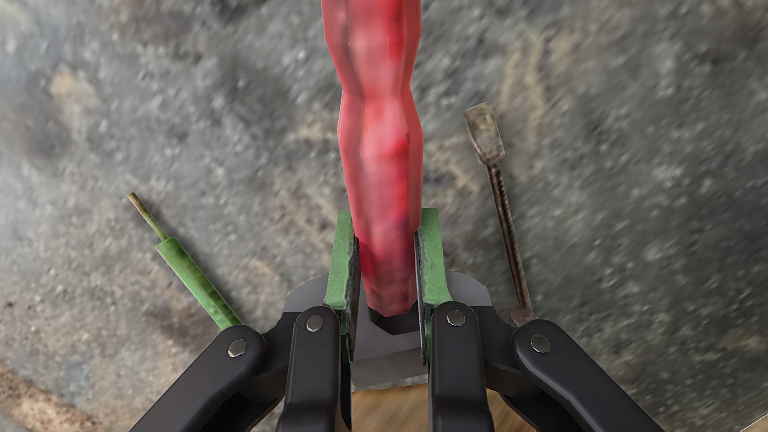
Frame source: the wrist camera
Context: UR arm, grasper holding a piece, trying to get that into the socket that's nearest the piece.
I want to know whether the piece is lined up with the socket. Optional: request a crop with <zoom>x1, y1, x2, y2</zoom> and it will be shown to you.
<zoom>290, 170, 520, 400</zoom>
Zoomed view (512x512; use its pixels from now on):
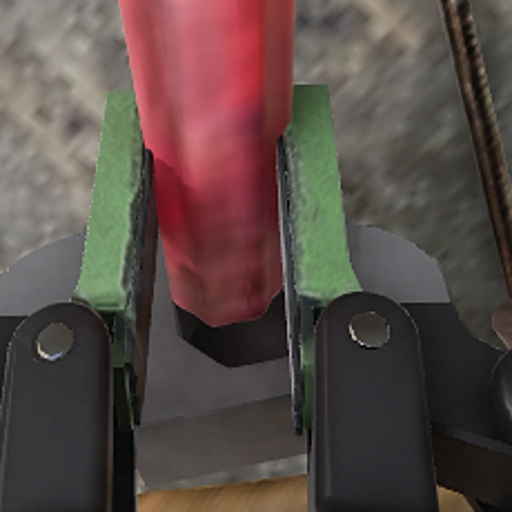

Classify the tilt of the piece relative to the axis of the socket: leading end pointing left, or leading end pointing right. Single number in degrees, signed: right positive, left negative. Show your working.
Leading end at (227, 278)
50 mm back along its center line: (210, 96)
If it were straight, that would be at (206, 106)
The difference has a component of 4.9 px right
At about 6.66 px/mm, that's 4.9 / 6.66 = 0.7 mm
Its back end leans asin(0.7 / 50) = 1° that way, so its leading end points left
Final answer: -1

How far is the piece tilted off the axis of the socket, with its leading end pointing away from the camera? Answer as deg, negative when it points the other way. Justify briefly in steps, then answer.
Leading end at (227, 278)
50 mm back along its center line: (210, 96)
If it were straight, that would be at (206, 106)
The difference has a component of 9.8 px farther from the camera
At about 4.8 px/mm, that's 9.8 / 4.8 = 2.0 mm
Its back end leans asin(2.0 / 50) = 2° that way, so its leading end points closer to the camera
Final answer: -2

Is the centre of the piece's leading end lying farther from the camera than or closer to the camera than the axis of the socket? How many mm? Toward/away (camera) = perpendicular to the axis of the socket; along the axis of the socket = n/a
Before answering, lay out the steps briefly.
Leading end at (227, 278), socket at (243, 294)
Gap along the axis ≈ 2.0 mm
Pushed straight in, it lands at (227, 283)
Its miss has a component of 13.4 px farther from the camera
Scale that way ≈ 4.52 px/mm
Offset = 13.4 / 4.52 = 3.0 mm
Final answer: 3.0 mm farther

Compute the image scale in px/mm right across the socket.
5.0

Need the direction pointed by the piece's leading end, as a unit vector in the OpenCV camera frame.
[0.07, 0.72, 0.69]
